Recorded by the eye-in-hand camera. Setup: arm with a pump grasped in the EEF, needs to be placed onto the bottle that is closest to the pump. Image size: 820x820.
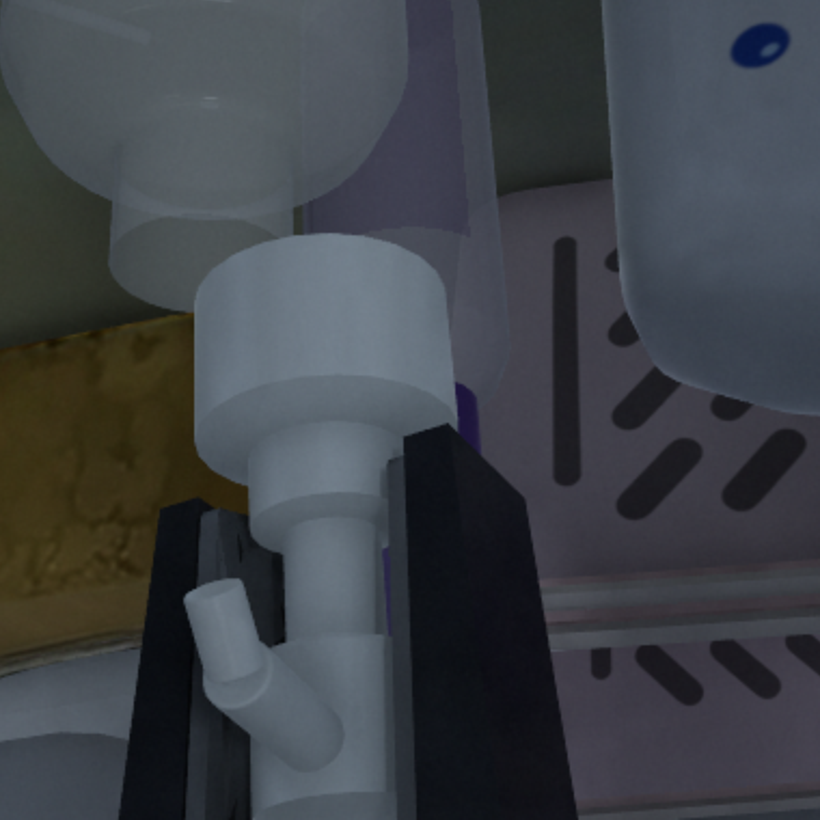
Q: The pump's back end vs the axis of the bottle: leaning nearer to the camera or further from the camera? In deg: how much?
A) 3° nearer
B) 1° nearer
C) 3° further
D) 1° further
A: A

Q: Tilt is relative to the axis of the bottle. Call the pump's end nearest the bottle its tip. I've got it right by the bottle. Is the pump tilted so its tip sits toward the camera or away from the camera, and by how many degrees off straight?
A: Tip away from the camera, 3°

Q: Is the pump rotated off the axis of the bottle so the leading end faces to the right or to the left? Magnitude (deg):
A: 1° left

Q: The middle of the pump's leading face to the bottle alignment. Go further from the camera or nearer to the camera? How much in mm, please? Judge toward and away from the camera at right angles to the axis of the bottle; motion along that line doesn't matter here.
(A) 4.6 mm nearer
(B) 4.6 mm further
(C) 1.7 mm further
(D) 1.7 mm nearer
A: B

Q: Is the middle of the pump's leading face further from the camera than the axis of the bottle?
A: No
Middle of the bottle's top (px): (204, 161)
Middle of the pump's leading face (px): (320, 301)
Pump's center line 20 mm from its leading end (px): (327, 479)
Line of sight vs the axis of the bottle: 53°
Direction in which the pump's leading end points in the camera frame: [-0.06, -0.85, 0.53]
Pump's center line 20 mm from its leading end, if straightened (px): (324, 484)
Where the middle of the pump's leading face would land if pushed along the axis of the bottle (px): (317, 136)
